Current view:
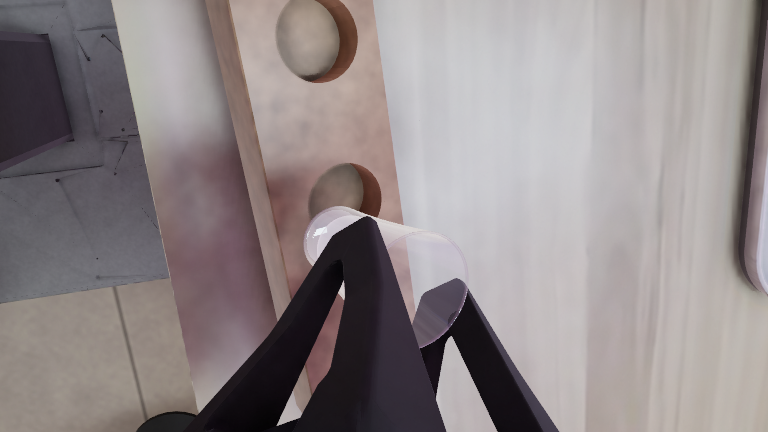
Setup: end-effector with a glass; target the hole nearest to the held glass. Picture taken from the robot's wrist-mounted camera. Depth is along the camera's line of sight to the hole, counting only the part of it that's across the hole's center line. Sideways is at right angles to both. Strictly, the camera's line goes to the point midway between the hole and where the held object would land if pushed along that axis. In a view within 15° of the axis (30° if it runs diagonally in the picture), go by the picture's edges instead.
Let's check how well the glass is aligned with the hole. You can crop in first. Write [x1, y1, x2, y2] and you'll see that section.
[230, 110, 510, 390]
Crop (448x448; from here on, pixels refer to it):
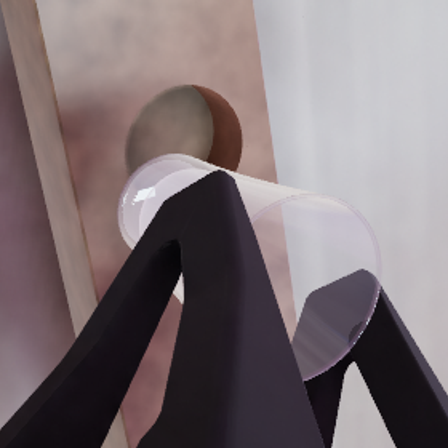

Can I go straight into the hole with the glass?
No. Shift the glass 13 mm up in the image. Then guide it straight in.

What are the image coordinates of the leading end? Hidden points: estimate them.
(167, 206)

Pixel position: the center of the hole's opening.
(185, 148)

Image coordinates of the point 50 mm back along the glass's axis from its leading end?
(286, 284)

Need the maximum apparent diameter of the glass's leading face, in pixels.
111 px

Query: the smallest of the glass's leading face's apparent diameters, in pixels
97 px

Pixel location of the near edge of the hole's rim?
(133, 119)

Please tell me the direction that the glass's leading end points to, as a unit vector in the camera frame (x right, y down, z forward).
[-0.48, -0.23, 0.85]

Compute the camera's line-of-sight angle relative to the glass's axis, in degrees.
29 deg

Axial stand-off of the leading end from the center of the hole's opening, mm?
5 mm

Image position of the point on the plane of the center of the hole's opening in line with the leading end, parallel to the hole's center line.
(158, 200)

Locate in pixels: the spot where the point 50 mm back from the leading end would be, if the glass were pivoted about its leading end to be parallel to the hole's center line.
(285, 280)
